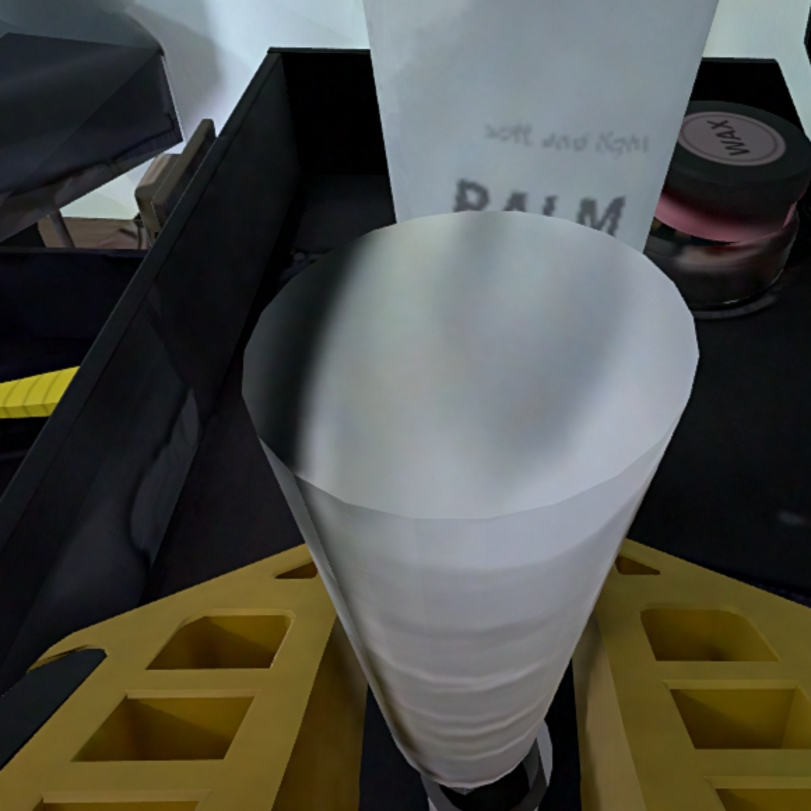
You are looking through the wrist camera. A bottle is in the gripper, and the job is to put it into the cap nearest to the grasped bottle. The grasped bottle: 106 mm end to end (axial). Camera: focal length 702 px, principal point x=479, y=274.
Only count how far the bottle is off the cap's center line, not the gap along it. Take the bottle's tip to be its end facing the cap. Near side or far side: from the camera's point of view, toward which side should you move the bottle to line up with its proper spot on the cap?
Near side

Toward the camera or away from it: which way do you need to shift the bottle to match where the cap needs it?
Toward

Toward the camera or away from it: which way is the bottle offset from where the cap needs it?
Away

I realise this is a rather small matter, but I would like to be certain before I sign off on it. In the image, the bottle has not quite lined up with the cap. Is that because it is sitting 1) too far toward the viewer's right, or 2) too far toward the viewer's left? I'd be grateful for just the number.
2

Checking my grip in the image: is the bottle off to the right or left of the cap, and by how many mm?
Left, 4 mm

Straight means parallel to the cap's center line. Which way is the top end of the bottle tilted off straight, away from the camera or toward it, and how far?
Toward the camera, 4 degrees

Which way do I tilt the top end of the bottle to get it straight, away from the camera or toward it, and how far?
Away from the camera, 4 degrees
